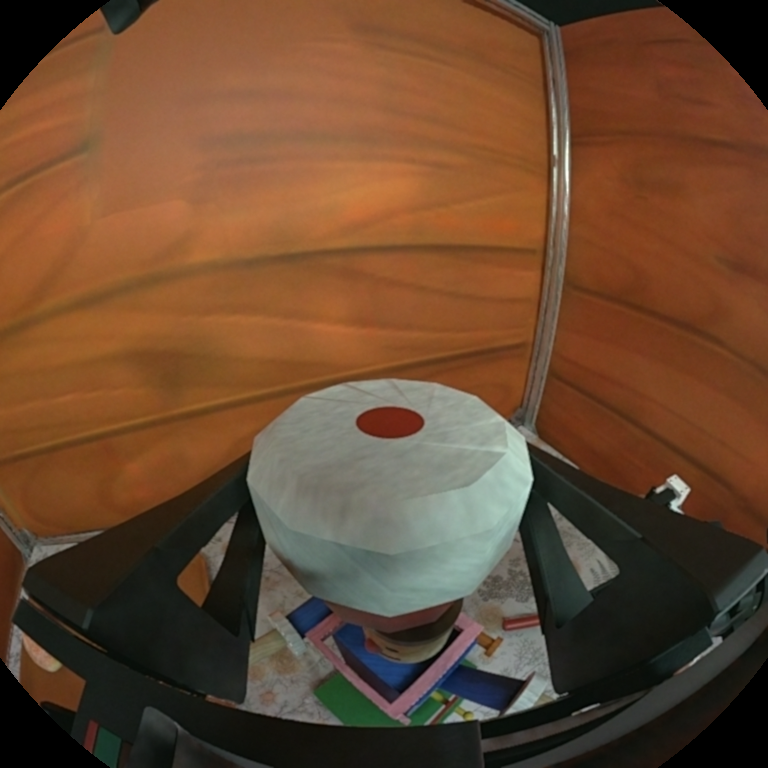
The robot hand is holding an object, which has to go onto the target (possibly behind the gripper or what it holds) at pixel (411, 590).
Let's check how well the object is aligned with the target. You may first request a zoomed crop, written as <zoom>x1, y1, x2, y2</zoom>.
<zoom>200, 380, 560, 740</zoom>
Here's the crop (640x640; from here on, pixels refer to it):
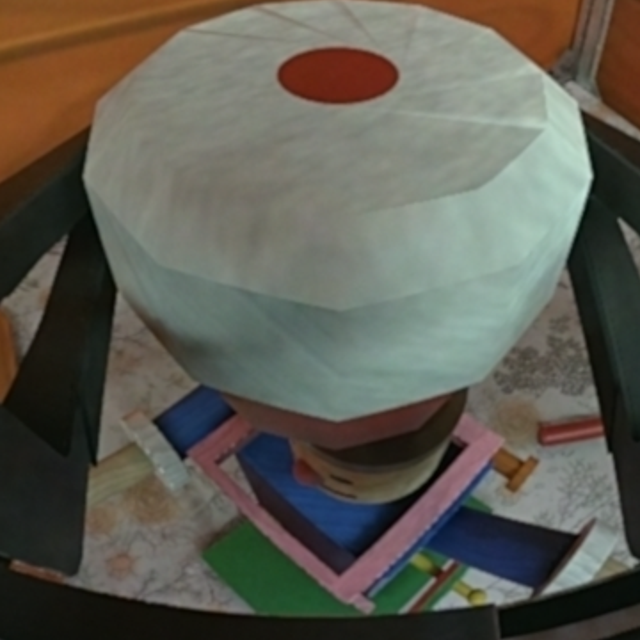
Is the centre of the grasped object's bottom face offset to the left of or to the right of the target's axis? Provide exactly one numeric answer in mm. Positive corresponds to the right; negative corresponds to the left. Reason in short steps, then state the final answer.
Bottom at x=336, y=326, target at x=376, y=373
Gap along the axis ≈ 24.4 mm
Pushed straight on, it lands at x=335, y=375
Its miss has a component of 40.4 px to the left
Scale that way ≈ 4.23 px/mm
Offset = 40.4 / 4.23 = 9.6 mm
Final answer: -9.6
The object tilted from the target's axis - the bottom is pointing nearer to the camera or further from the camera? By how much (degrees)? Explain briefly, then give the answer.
If it were straight, the object would be seen about 30° from end-on
It's seen about 37° from end-on
Its upper end leans 37 - 30 = 7° further from the camera, so its bottom points nearer to the camera
Final answer: 7 degrees nearer
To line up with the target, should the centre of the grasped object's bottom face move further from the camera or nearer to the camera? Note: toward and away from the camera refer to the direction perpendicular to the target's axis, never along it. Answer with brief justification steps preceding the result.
Bottom at x=336, y=326, target at x=376, y=373
Gap along the axis ≈ 24.4 mm
Pushed straight on, it lands at x=335, y=375
Its miss has a component of 4.2 px nearer to the camera
Scale that way ≈ 3.57 px/mm
Offset = 4.2 / 3.57 = 1.2 mm
Final answer: further
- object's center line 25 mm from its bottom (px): x=336, y=244
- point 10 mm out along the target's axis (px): x=378, y=355
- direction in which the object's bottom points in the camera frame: [0.00, 0.93, 0.37]
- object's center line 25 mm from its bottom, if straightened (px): x=336, y=256
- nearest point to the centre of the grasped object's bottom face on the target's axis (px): x=383, y=324
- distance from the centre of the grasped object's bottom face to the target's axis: 9.6 mm
